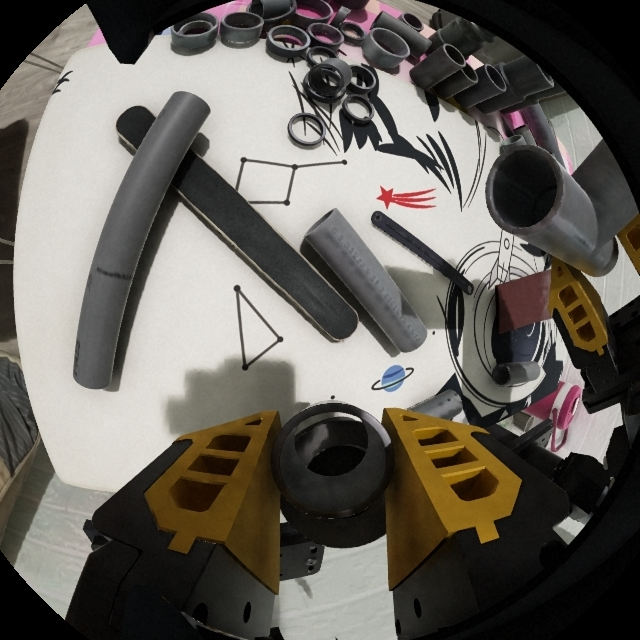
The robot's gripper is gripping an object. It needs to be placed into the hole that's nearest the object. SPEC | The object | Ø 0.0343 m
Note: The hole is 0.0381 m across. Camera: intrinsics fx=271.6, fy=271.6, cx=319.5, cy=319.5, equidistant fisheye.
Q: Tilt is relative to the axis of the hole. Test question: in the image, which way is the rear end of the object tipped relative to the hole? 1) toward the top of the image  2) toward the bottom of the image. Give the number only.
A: 2
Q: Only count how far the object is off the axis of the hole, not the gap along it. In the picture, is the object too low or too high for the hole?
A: It's too high in the picture.
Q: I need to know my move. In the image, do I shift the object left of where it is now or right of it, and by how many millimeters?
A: Right of it, 6.0 mm
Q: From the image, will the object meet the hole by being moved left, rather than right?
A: No
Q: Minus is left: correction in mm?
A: 6.0 mm
